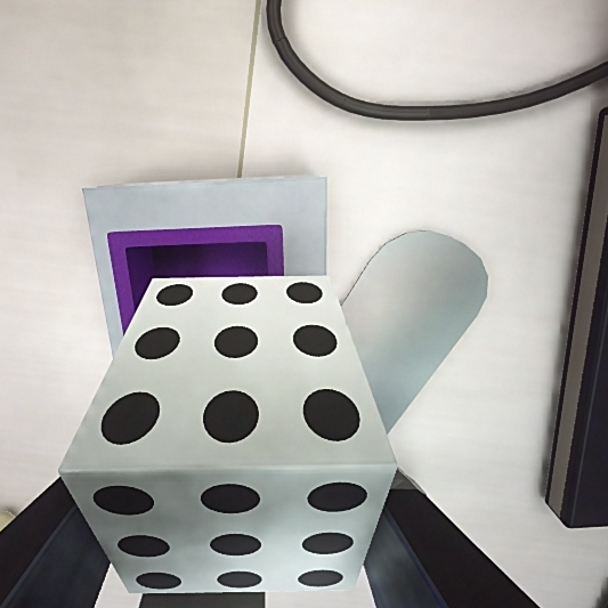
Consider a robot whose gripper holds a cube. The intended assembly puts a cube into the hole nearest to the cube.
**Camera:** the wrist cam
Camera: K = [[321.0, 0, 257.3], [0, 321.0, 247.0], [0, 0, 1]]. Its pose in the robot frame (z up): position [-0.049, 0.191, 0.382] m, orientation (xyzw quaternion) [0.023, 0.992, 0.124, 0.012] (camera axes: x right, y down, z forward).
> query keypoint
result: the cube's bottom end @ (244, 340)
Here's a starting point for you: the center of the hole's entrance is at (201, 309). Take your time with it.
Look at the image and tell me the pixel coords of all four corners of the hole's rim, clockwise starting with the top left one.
(124, 247), (266, 241), (272, 367), (143, 371)
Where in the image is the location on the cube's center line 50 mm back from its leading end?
(237, 505)
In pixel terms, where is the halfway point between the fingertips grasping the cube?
(239, 413)
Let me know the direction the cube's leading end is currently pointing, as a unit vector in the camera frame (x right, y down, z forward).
[-0.01, -0.48, 0.88]
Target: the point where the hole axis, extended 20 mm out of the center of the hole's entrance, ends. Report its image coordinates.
(192, 332)
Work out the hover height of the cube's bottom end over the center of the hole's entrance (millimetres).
28 mm
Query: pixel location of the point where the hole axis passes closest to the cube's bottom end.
(187, 343)
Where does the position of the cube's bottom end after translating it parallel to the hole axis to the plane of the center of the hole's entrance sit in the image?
(247, 307)
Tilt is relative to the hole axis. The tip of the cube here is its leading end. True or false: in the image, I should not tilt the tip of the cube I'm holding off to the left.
True
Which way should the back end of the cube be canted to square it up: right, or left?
It should be canted left.
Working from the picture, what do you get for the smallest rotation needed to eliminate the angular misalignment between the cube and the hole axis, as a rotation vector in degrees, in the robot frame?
[15, 1, 0]
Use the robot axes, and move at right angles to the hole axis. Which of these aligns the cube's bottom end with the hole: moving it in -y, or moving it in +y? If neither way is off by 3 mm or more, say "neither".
neither
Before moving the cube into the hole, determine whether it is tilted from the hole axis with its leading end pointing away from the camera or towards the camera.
Towards
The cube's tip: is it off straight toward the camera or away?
Toward, by 13.6°.
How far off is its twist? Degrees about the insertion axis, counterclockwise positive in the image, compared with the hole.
-2.0
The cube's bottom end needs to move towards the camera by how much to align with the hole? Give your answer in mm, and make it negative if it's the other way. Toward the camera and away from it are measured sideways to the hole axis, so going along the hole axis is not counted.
-7
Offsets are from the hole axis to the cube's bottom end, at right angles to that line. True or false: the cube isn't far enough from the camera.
True
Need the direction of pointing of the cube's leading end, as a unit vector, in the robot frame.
[0.01, -0.25, -0.97]
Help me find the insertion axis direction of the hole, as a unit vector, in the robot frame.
[0.00, 0.00, -1.00]
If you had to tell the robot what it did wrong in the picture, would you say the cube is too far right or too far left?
I'd say it's too far right.
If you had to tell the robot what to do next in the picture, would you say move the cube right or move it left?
I'd say move it left.
